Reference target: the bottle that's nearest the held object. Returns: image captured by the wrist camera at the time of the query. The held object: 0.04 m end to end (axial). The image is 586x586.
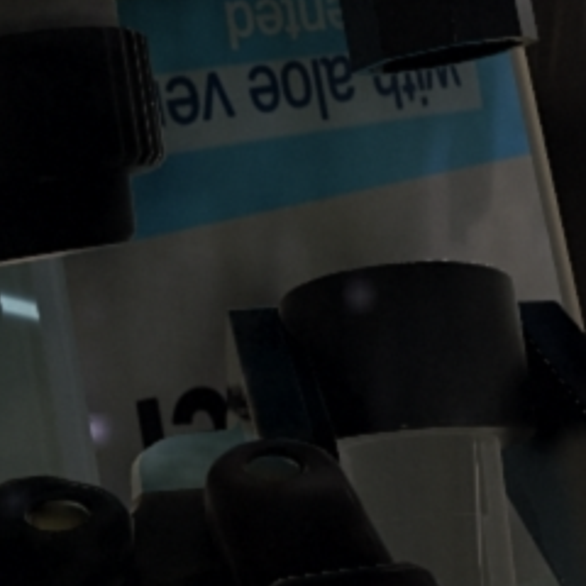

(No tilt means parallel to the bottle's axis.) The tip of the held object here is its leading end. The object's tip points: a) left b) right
b
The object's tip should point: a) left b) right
a
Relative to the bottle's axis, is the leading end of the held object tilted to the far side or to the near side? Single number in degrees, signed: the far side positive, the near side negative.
16.0
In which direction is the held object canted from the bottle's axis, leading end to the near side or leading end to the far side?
Far side
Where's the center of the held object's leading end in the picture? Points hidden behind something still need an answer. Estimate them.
[394, 290]
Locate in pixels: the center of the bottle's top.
[445, 57]
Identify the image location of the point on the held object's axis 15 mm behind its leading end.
[411, 426]
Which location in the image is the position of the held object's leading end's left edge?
[279, 303]
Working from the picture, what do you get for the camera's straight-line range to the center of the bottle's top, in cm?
16.5 cm
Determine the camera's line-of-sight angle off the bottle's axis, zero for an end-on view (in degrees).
83.5
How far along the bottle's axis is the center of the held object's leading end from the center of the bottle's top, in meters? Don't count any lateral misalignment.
0.025 m
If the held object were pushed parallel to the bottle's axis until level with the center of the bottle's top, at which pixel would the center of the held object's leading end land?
[354, 73]
